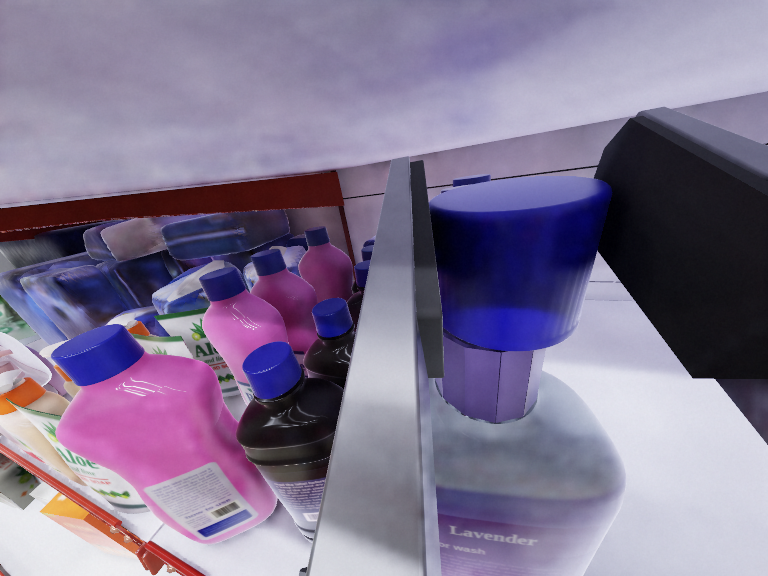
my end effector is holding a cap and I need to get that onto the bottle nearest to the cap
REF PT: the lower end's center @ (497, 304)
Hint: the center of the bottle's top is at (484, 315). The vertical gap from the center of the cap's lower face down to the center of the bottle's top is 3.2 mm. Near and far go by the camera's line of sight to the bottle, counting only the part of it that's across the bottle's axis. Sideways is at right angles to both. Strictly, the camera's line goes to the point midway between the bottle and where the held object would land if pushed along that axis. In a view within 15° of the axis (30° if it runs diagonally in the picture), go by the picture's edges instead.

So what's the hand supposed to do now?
Swing the cap's top 4 degrees away from the viewer, pivoting on its lower end. Shift the cap 0.35 cm to the left and 0.18 cm toward the viewer. Then push it straight on.
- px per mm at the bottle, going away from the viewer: 1.8
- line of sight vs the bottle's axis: 57 degrees
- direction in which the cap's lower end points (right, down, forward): [0.17, 0.86, 0.48]
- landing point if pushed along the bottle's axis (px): (497, 313)
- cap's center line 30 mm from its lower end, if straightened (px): (504, 202)
